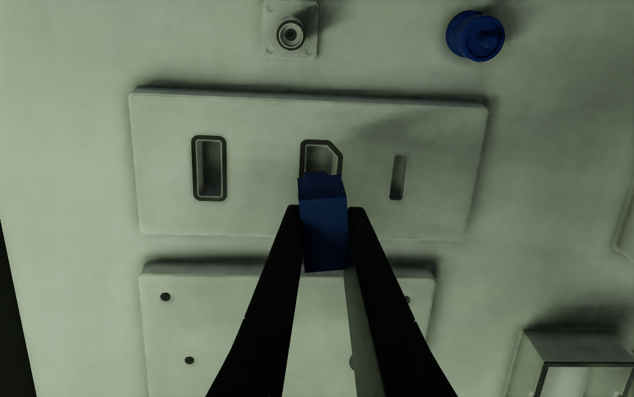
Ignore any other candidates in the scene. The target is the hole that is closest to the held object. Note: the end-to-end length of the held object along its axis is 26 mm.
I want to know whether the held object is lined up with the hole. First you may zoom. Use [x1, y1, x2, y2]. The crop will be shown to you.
[230, 110, 370, 250]
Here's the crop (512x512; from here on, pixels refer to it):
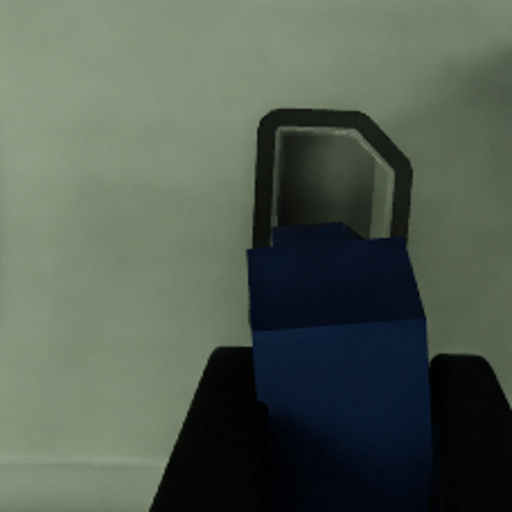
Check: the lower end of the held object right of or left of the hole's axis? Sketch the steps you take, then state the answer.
Leading end at [325, 316], hole at [330, 229]
Gap along the axis ≈ 19.0 mm
Pushed straight in, it lands at [312, 234]
Its miss has a component of 18.9 px left
Scale that way ≈ 10.76 px/mm
Offset = 18.9 / 10.76 = 1.8 mm
Answer: left
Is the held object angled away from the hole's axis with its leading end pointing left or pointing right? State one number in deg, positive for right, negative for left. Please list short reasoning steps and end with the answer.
Leading end at [325, 316]
20 mm back along its center line: [341, 422]
If it were straight, that would be at [342, 424]
The difference has a component of 0.8 px left
At about 13.48 px/mm, that's 0.8 / 13.48 = 0.1 mm
Its back end leans asin(0.1 / 20) = 0° that way
Answer: 0
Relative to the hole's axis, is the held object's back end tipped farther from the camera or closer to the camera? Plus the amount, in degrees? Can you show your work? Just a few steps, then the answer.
Leading end at [325, 316]
20 mm back along its center line: [341, 422]
If it were straight, that would be at [342, 424]
The difference has a component of 2.2 px closer to the camera
At about 12.07 px/mm, that's 2.2 / 12.07 = 0.2 mm
Its back end leans asin(0.2 / 20) = 1° that way, so its leading end points farther from the camera
Answer: 1 degree closer
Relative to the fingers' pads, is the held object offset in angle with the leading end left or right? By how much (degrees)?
0 degrees
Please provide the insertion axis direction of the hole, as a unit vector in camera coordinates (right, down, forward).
[-0.06, -0.40, 0.91]
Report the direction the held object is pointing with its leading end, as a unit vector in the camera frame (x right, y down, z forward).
[-0.06, -0.40, 0.92]
